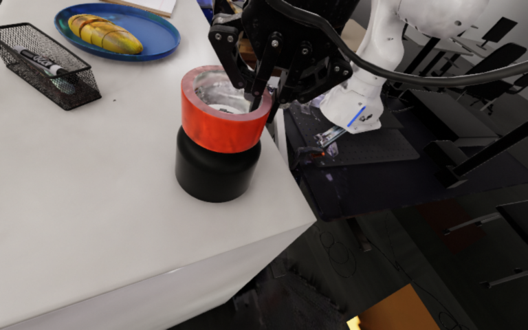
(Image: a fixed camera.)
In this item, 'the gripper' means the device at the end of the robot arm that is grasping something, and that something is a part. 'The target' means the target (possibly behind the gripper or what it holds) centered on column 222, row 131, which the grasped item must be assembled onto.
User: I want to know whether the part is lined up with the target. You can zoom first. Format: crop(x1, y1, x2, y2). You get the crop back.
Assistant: crop(160, 70, 290, 200)
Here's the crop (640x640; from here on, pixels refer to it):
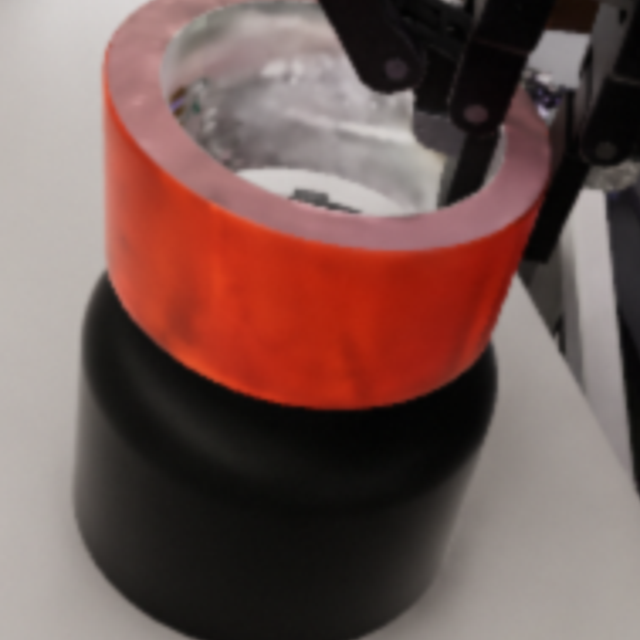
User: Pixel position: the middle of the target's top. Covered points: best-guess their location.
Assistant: (306, 303)
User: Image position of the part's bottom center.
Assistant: (310, 263)
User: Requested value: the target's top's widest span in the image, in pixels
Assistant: 302
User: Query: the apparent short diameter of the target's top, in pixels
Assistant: 203
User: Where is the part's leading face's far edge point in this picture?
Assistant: (332, 150)
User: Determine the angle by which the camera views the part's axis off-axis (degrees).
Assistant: 49
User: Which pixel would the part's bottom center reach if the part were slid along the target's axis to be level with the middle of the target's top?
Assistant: (298, 327)
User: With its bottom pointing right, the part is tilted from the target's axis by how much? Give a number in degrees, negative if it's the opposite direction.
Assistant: 0
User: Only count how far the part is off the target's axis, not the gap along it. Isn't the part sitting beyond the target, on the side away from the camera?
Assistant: No
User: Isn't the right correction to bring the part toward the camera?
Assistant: No
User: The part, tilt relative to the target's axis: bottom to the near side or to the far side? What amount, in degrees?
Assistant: 1° to the near side
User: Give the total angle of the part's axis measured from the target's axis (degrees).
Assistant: 1
